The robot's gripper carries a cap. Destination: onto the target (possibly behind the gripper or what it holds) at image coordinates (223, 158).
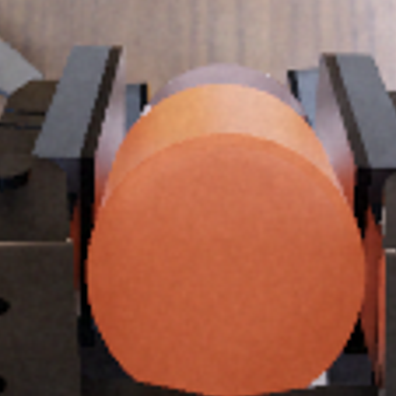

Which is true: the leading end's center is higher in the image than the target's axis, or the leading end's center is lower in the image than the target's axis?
lower
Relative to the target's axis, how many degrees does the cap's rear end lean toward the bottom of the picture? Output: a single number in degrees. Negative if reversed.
12
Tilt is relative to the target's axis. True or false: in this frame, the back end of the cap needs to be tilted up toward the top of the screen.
True
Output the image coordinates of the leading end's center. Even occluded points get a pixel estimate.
x=221, y=197
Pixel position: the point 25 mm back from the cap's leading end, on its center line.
x=225, y=264
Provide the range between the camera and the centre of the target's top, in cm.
15.1 cm
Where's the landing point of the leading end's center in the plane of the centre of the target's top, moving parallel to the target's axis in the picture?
x=221, y=194
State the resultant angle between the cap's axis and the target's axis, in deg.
12°
